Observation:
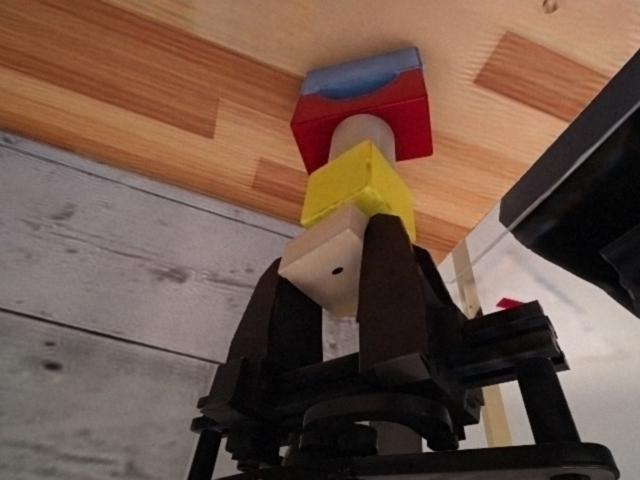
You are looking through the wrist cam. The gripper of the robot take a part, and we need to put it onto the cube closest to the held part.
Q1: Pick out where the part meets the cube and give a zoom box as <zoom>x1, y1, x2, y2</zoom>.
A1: <zoom>190, 150, 450, 410</zoom>
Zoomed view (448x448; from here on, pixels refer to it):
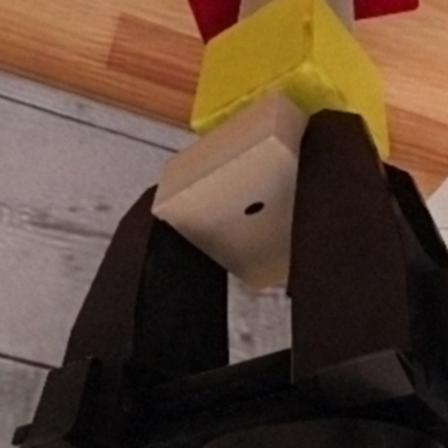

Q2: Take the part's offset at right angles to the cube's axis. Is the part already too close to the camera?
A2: No

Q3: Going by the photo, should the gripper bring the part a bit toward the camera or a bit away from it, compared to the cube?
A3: A bit toward the camera, 3.1 mm.

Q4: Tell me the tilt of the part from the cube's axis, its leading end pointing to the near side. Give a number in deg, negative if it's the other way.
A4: -3

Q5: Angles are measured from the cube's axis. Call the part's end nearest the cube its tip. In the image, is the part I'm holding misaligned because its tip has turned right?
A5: Yes

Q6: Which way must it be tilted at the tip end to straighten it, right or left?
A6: left

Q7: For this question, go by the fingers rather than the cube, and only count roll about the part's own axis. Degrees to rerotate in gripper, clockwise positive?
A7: +6°

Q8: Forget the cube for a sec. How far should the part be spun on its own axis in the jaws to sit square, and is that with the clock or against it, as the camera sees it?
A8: 6 degrees with the clock

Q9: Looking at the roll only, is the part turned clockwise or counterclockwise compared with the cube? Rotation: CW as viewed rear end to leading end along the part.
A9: Counterclockwise

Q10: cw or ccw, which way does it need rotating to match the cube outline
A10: cw

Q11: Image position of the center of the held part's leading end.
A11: (269, 171)

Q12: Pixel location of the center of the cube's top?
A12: (289, 145)

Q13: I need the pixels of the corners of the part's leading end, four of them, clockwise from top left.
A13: (164, 159), (278, 85), (377, 183), (262, 240)

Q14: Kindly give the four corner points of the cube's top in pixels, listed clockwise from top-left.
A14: (187, 127), (307, 62), (390, 162), (274, 211)

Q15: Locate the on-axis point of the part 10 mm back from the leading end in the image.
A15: (264, 208)

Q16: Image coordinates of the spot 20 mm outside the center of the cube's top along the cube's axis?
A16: (285, 225)

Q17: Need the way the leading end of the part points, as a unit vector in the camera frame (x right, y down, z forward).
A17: [0.13, -0.67, 0.73]

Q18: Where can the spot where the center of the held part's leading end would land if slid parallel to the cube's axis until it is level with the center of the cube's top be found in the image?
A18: (270, 155)

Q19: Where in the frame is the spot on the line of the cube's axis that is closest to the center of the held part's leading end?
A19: (288, 161)
